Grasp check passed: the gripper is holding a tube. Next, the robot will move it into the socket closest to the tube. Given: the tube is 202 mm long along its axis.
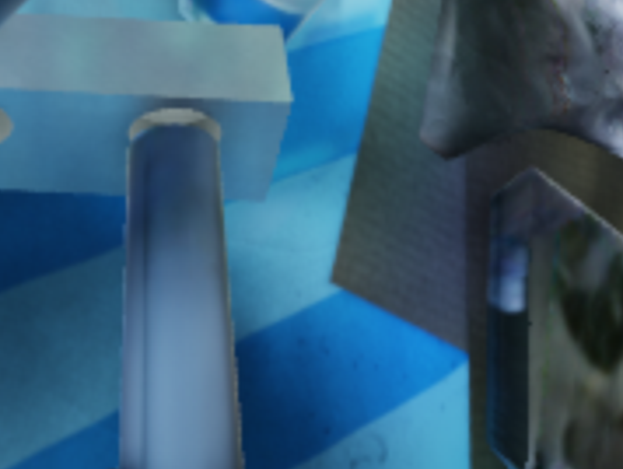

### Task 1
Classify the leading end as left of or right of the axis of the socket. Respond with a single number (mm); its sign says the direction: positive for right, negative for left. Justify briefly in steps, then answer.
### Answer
Leading end at (173, 149), socket at (174, 134)
Gap along the axis ≈ 8.2 mm
Pushed straight in, it lands at (173, 133)
Its miss has a component of 1.7 px left
Scale that way ≈ 2.69 px/mm
Offset = 1.7 / 2.69 = 0.6 mm
=> -0.6
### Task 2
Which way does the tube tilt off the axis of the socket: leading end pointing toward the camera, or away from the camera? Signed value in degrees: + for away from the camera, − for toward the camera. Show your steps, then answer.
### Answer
If it were straight, the tube would be seen about 45° from end-on
It's seen about 40° from end-on
Its tail end leans 45 - 40 = 5° toward the camera, so its leading end points away from the camera
=> 5
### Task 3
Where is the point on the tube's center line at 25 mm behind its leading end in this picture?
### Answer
(174, 195)
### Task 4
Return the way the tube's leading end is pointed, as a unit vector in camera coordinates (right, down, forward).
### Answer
[0.03, -0.72, 0.70]
